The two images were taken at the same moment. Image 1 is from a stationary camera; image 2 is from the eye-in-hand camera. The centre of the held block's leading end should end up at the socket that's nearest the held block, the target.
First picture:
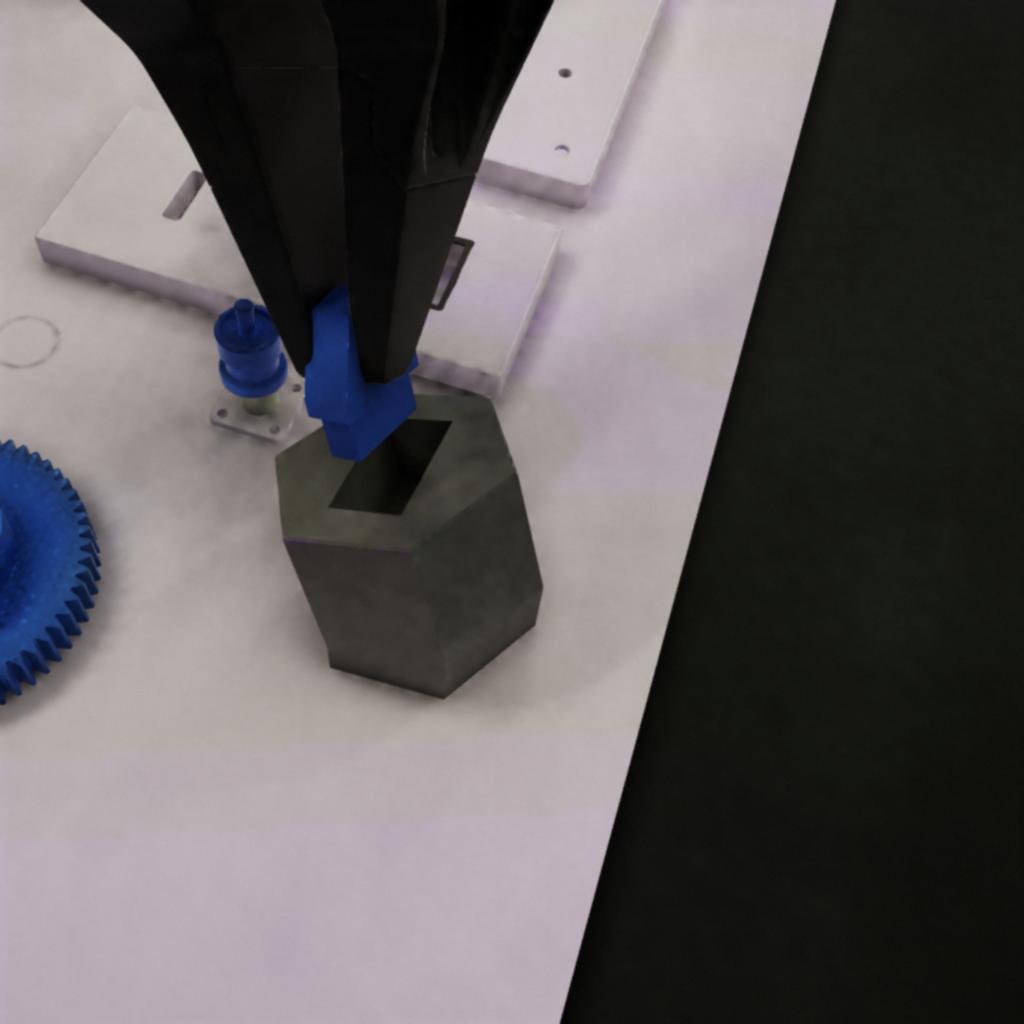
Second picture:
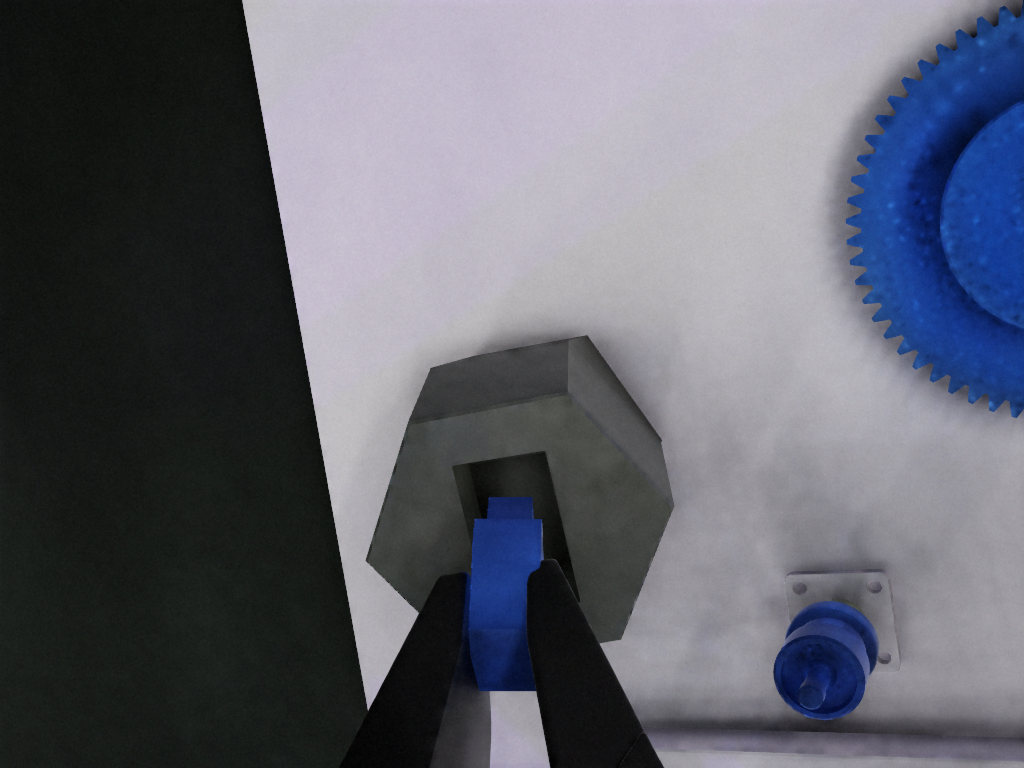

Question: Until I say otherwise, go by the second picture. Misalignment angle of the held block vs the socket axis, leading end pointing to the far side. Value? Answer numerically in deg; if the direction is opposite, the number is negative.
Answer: -5.6
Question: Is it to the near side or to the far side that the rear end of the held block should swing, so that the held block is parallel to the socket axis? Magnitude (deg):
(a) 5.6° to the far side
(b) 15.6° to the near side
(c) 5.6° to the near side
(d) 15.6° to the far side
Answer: c
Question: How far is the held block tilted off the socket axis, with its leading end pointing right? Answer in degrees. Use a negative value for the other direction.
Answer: -1.5
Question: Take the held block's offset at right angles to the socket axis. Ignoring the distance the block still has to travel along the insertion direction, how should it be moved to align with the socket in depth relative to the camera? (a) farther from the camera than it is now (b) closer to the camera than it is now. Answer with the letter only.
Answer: a
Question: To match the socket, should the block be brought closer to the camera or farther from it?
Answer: Farther
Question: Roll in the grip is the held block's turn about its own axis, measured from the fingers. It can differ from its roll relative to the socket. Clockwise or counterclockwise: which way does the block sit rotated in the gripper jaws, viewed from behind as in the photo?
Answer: Clockwise
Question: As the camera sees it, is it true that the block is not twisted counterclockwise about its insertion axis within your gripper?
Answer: Yes
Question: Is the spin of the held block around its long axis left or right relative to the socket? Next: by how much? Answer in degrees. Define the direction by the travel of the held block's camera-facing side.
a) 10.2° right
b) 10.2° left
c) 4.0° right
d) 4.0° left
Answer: a
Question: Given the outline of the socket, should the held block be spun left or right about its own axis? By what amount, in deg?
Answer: Left, 10.2°
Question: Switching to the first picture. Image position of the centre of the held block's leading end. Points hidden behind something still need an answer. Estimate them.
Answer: (375, 431)
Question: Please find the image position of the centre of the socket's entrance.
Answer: (391, 463)
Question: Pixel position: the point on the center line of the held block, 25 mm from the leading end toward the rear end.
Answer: (344, 307)
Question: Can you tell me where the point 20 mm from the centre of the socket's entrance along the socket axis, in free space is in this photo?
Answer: (363, 376)
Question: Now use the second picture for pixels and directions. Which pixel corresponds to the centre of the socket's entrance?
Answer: (517, 535)
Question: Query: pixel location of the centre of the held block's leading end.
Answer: (513, 551)
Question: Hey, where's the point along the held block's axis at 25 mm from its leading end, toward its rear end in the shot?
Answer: (506, 653)
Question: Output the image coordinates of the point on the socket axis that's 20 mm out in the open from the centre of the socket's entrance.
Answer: (510, 596)
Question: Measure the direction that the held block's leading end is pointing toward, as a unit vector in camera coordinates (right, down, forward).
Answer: [0.04, -0.40, 0.92]
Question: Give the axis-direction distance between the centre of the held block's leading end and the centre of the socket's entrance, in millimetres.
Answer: 8.8 mm
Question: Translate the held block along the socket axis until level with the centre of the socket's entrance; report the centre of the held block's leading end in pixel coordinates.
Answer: (516, 526)
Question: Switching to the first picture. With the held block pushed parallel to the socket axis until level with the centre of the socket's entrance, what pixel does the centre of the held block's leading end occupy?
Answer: (386, 469)
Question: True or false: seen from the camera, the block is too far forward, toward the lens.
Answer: True
